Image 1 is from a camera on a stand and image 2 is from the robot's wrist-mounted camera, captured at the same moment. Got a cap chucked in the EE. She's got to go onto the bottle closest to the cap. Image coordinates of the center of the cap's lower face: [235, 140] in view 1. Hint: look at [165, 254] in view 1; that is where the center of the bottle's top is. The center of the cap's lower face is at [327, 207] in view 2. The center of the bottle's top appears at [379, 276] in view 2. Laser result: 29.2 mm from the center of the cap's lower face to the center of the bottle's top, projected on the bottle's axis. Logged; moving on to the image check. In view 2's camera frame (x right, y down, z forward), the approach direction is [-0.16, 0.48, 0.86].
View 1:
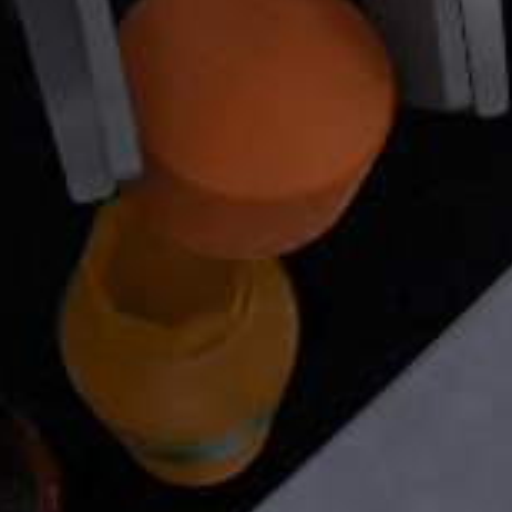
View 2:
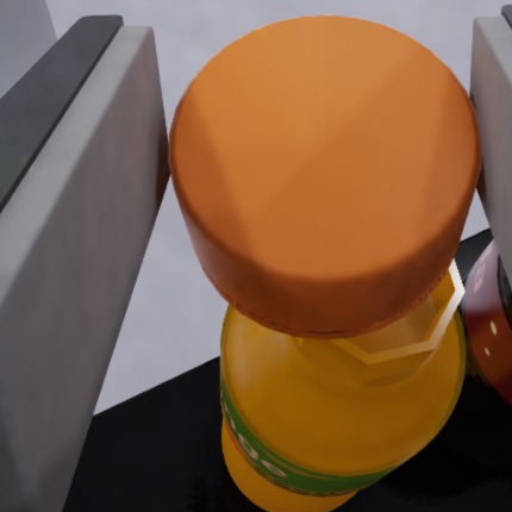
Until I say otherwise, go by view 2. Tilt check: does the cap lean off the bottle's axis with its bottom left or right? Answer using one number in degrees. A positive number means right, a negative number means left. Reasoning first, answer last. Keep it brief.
Bottom at [327, 207]
10 mm back along its center line: [326, 167]
If it were straight, that would be at [337, 170]
The difference has a component of 10.6 px left
At about 9.13 px/mm, that's 10.6 / 9.13 = 1.2 mm
Its upper end leans asin(1.2 / 10) = 7° that way, so its bottom points right
Answer: 7

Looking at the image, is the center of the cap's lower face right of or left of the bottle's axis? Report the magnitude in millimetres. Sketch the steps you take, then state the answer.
Bottom at [327, 207], bottle at [379, 276]
Gap along the axis ≈ 29.2 mm
Pushed straight on, it lands at [305, 285]
Its miss has a component of 65.6 px left
Scale that way ≈ 6.57 px/mm
Offset = 65.6 / 6.57 = 10.0 mm
Answer: Left, 10.0 mm

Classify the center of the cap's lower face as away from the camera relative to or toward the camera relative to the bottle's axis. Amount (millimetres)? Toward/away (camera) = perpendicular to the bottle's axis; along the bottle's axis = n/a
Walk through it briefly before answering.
View 2: bottom at [327, 207], bottle at [379, 276]
View 1: bottom at [235, 140], bottle at [165, 254]
Let g be the gap along the axis, d the offset away from view 2's camera, and s the offset to the right in view 2
s ≈ -10.0 mm
In view 2 it looks 4.4 mm out along the axis: 0.37 g + 0.92 d + 0.1 s = 4.4
In view 1 it looks 12.6 mm out along the axis: 0.34 g - 0.9 d + 0.27 s = 12.6
Solving: g = 29.3 mm, d = -5.9 mm
Answer: Toward, 5.9 mm
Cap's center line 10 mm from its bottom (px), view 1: [246, 101]
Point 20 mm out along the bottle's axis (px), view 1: [156, 203]
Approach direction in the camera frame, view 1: [0.06, 0.22, 0.97]
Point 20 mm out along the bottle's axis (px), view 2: [404, 226]
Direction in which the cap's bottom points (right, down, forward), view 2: [-0.04, 0.51, 0.86]
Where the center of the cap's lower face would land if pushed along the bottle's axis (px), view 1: [233, 225]
